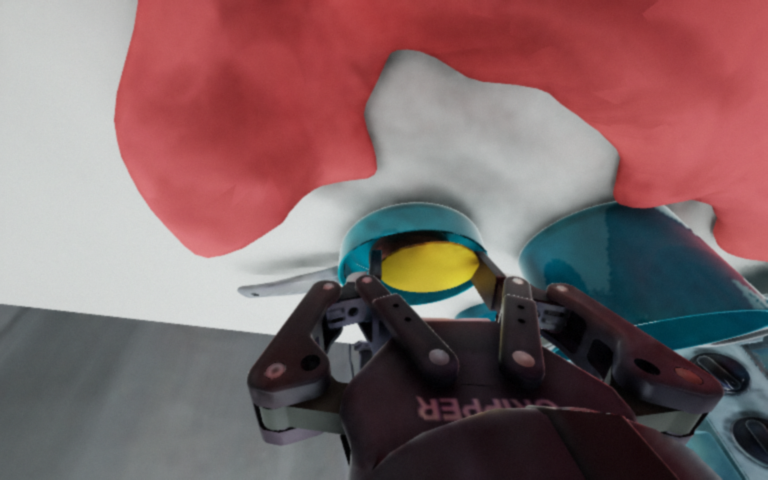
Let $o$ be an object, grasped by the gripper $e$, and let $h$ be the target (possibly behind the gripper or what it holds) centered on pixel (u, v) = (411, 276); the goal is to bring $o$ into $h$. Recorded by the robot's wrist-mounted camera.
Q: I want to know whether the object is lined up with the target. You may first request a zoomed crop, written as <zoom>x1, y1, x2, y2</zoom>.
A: <zoom>250, 40, 580, 370</zoom>
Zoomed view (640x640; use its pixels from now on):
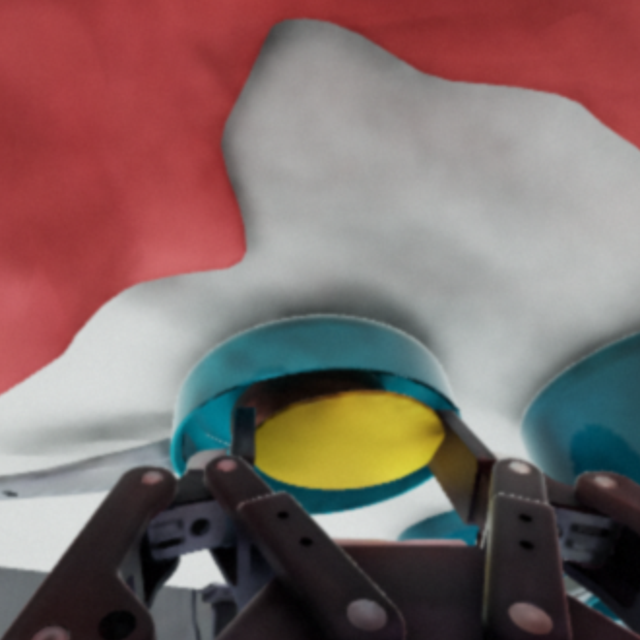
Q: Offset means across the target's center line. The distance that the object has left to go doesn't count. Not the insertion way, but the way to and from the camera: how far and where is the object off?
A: 22 mm too close to the camera
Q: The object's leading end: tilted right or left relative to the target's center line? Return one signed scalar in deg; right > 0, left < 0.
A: 2
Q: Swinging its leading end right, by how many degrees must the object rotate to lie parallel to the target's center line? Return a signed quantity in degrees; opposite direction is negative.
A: -2
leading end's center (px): (343, 443)
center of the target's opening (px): (314, 457)
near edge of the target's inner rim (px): (297, 372)
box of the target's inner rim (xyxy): [174, 370, 458, 512]
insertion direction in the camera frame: [-0.04, -0.80, 0.60]
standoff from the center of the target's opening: 8 mm
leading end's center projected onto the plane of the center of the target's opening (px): (340, 424)
